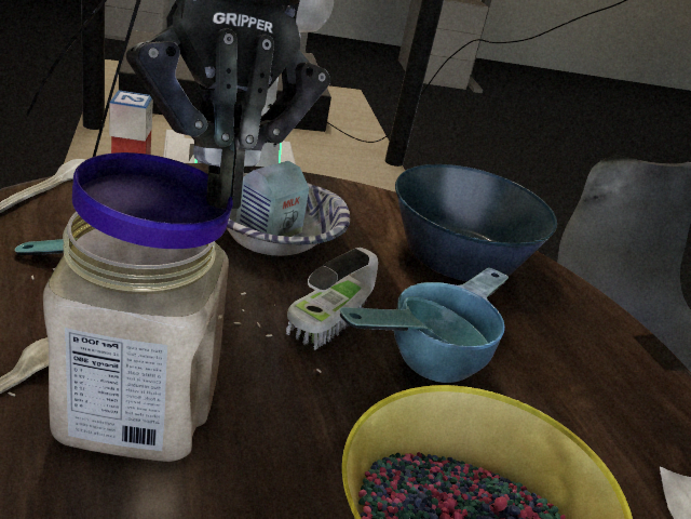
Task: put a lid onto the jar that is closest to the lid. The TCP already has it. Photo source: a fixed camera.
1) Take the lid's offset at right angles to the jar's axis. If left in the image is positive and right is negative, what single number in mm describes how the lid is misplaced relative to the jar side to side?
-4.5 mm
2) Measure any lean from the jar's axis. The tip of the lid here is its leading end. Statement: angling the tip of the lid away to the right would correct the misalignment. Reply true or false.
true
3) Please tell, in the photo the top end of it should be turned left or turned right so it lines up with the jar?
left
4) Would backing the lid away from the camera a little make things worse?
Yes
